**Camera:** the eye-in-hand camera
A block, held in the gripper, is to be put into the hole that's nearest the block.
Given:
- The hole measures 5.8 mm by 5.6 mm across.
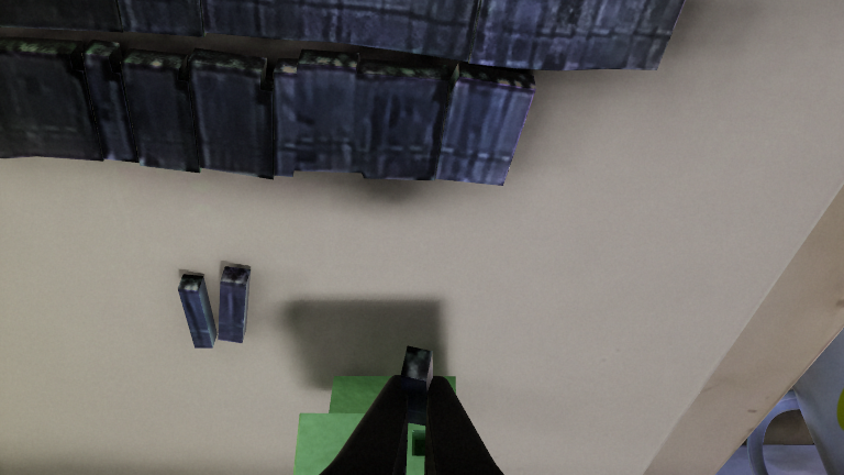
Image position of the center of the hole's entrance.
(425, 442)

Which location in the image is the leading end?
(417, 411)

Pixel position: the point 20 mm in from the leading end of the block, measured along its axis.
(409, 369)

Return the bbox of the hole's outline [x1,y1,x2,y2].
[411, 429, 438, 456]

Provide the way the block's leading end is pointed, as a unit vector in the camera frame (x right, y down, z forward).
[0.06, 0.55, 0.83]

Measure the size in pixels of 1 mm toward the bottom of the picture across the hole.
4.6

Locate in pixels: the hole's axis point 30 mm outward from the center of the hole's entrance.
(418, 411)

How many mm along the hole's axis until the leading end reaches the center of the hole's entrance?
Can't tell exactly when looking along the axis: about 15 to 31 mm. A look from the side would settle it.

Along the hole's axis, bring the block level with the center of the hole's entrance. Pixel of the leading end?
(424, 441)

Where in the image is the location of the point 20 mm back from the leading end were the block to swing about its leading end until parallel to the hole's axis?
(411, 381)

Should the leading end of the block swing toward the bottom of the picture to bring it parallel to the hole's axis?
No

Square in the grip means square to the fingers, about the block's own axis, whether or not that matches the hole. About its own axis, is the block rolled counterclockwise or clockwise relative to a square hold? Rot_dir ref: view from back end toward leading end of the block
Clockwise

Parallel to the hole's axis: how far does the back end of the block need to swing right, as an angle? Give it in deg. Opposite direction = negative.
+1

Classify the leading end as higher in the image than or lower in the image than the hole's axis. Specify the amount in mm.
Higher, 0.4 mm

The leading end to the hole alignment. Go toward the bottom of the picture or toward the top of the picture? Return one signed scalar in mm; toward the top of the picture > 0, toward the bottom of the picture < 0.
-0.4

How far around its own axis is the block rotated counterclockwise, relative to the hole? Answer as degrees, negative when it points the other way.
-10

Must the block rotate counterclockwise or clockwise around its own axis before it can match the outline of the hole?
Counterclockwise
